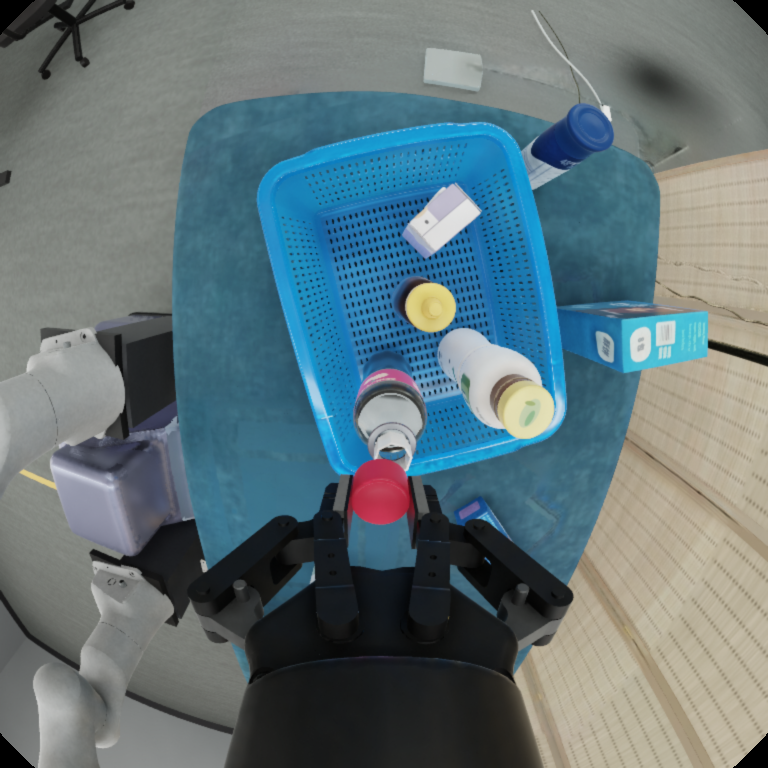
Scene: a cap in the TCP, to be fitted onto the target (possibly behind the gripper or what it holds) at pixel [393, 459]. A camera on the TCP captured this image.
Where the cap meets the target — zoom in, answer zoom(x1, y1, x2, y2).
zoom(300, 390, 430, 520)
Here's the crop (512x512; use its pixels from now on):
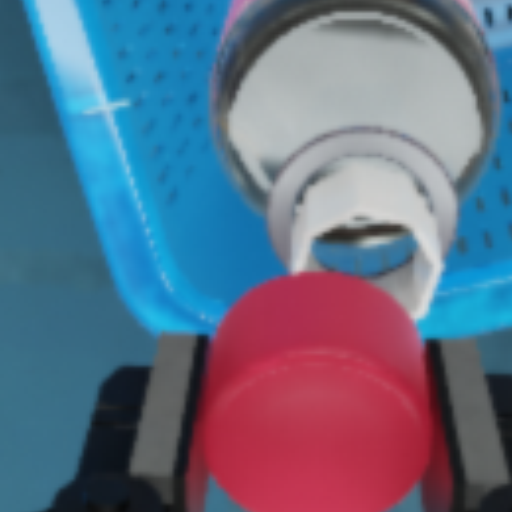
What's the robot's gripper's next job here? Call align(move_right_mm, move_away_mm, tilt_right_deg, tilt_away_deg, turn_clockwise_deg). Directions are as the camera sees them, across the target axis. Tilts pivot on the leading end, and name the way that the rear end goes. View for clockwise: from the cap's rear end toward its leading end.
align(7.9, 3.2, 0, -2, 0)
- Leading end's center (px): [317, 362]
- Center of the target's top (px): [366, 274]
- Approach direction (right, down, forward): [-0.01, -0.27, 0.96]
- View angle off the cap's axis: 33°
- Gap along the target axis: 3.24 cm
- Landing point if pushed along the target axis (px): [317, 259]
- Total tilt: 2°
